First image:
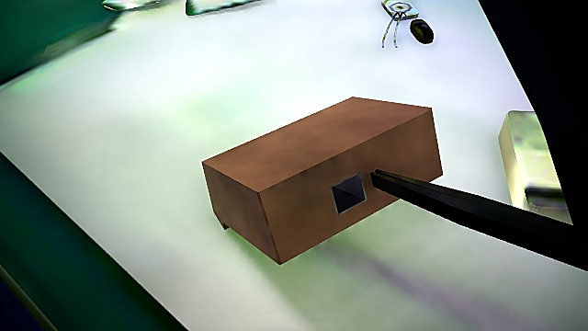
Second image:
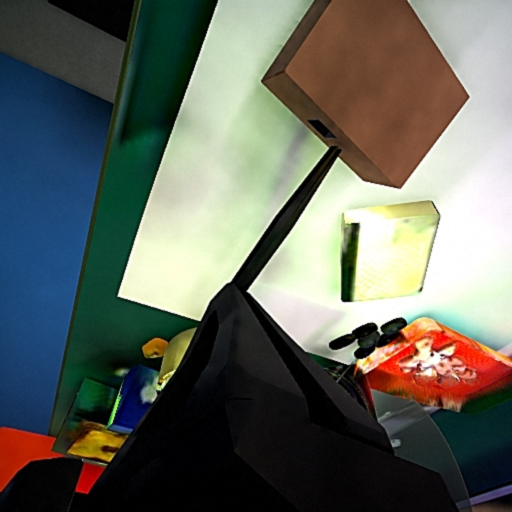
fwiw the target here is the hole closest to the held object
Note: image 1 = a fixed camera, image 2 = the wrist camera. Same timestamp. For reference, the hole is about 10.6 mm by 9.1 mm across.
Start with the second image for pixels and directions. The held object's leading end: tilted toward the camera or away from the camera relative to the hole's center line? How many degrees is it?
1° toward
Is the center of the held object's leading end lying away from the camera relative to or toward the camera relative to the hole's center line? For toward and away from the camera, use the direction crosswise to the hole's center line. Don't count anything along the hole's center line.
Away
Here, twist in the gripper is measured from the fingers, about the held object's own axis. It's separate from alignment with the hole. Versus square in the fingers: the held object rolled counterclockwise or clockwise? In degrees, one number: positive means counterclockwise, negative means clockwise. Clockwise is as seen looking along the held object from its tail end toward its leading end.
-3
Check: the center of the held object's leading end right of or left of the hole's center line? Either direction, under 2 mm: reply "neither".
Right
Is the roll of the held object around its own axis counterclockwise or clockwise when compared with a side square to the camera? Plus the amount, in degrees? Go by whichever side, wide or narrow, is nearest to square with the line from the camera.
Unclear from this view: somewhere between 48° clockwise and 17° clockwise. A closer look or another angle would help.
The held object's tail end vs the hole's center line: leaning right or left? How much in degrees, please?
0°
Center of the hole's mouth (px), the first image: [348, 193]
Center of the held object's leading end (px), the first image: [374, 177]
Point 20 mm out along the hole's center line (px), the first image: [391, 211]
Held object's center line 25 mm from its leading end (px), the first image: [433, 197]
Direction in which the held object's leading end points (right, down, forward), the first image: [-0.50, -0.20, 0.84]
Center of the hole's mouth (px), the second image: [321, 129]
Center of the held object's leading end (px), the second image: [336, 147]
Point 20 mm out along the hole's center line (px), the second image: [292, 171]
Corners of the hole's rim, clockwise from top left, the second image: [307, 120], [318, 119], [336, 137], [324, 137]
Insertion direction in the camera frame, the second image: [0.58, -0.81, -0.11]
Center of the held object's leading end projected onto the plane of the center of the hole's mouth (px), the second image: [339, 144]
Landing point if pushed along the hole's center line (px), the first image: [371, 176]
